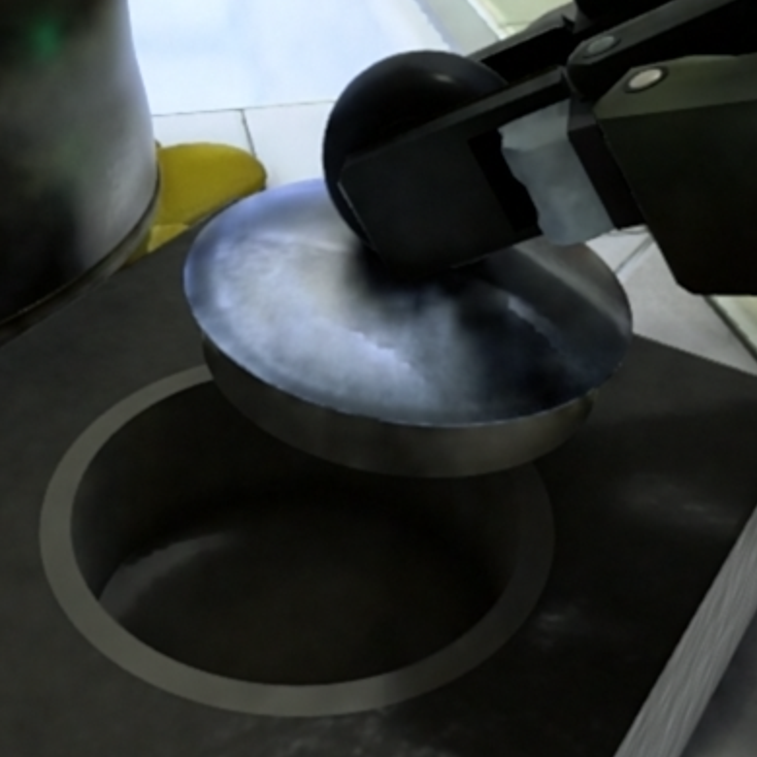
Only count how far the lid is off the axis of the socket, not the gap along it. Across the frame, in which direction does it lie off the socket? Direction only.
right

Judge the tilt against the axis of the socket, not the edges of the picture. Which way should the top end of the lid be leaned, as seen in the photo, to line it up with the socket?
Left

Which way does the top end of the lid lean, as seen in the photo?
Right

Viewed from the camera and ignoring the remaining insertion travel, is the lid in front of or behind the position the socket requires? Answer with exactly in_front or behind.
behind
